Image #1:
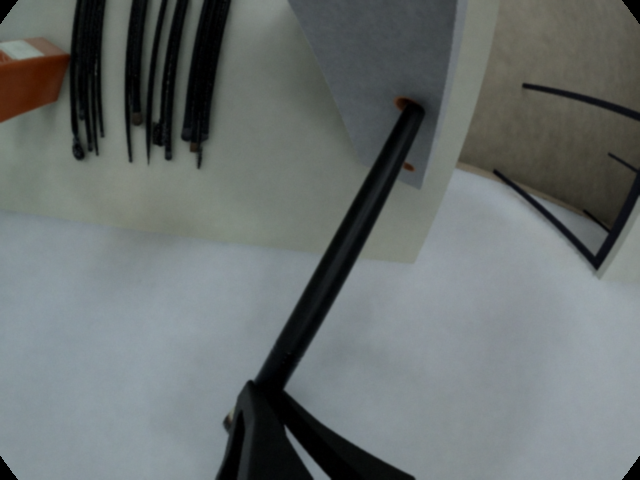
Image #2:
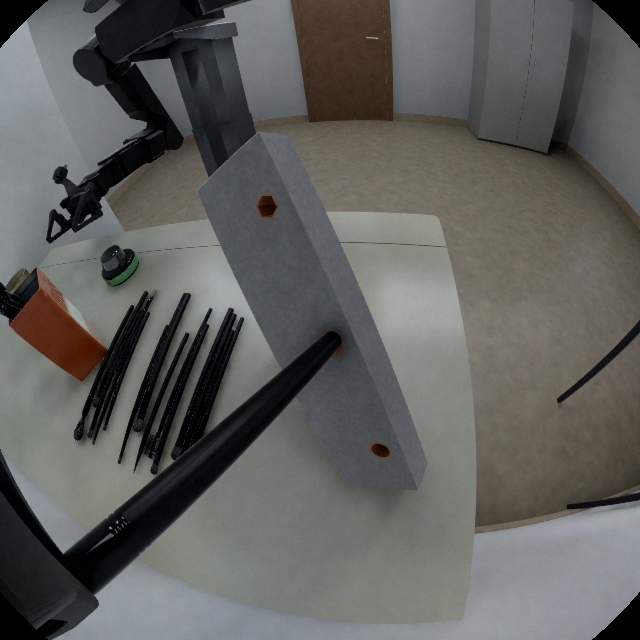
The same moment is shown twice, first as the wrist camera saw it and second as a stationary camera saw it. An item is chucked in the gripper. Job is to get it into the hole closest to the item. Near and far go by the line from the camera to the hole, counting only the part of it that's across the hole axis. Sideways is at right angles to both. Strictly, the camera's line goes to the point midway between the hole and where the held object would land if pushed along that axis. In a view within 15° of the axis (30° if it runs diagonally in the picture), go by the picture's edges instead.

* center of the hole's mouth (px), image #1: (408, 106)
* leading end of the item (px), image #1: (416, 108)
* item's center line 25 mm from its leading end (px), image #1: (393, 155)
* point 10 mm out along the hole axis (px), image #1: (400, 124)
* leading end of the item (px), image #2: (334, 338)
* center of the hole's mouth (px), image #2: (330, 344)
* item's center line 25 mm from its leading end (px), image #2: (306, 366)
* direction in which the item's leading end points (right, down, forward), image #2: [0.49, -0.41, 0.77]
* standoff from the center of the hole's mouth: 1.0 mm
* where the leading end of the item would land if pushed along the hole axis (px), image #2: (335, 337)
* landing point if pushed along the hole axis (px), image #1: (417, 106)
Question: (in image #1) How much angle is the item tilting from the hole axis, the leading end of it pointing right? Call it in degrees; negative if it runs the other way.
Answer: 1
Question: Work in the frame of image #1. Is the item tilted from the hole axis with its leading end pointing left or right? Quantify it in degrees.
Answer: 1 deg right
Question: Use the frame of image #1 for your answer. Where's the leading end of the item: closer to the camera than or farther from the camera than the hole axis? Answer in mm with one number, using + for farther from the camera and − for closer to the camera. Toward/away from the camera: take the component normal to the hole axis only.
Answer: -3.5
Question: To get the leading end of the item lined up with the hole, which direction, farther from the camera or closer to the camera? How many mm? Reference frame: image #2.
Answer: 4.8 mm farther
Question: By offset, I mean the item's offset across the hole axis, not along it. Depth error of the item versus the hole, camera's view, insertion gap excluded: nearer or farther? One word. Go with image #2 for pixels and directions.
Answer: nearer
